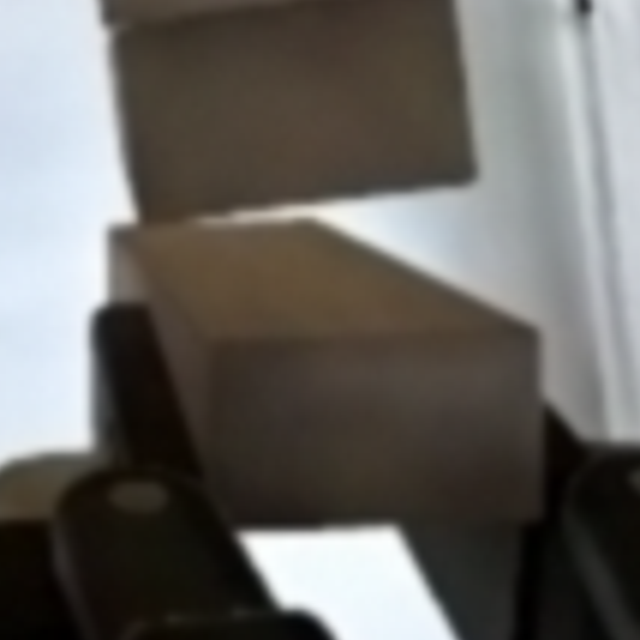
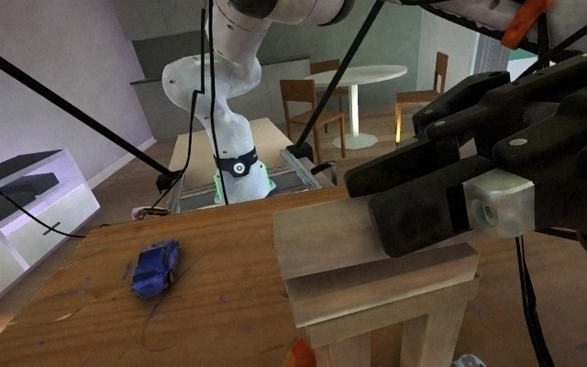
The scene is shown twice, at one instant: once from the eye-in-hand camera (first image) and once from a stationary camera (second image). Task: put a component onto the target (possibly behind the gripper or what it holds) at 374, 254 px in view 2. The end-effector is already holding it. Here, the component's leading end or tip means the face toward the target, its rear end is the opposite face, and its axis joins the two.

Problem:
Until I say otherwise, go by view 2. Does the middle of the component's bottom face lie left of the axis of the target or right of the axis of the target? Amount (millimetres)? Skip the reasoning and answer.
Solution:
Left, 0.1 mm
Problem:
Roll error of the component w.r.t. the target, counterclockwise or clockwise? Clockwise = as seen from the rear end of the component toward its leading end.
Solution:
Clockwise
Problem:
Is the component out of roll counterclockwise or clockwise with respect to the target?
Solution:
Clockwise
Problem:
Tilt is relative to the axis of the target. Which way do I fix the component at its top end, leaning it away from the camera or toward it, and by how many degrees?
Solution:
Toward the camera, 5°
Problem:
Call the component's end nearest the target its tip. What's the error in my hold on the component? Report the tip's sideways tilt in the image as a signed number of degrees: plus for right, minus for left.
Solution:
4°
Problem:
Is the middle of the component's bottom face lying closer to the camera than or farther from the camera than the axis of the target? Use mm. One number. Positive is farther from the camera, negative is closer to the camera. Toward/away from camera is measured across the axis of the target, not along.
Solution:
-0.5
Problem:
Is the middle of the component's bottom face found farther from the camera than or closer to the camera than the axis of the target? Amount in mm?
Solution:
Closer, 0.5 mm
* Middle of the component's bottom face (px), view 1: [275, 263]
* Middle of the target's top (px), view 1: [259, 175]
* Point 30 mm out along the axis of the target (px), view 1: [300, 491]
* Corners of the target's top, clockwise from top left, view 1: [118, 168], [339, 138], [487, 186], [133, 232]
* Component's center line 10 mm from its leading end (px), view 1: [277, 369]
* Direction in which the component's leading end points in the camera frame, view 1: [-0.03, -1.00, -0.07]
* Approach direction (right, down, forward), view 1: [-0.14, -0.99, -0.04]
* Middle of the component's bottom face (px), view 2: [374, 239]
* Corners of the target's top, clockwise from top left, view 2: [278, 256], [438, 217], [482, 253], [289, 305]
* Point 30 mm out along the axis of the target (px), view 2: [375, 192]
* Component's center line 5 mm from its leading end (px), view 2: [374, 228]
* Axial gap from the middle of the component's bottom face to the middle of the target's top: 8.5 mm
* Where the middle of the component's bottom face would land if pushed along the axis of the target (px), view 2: [374, 255]
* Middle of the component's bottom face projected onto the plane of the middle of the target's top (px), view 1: [263, 174]
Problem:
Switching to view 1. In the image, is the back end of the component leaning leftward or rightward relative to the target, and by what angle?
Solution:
Leftward, 6°
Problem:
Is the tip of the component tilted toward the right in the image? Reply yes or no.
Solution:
yes
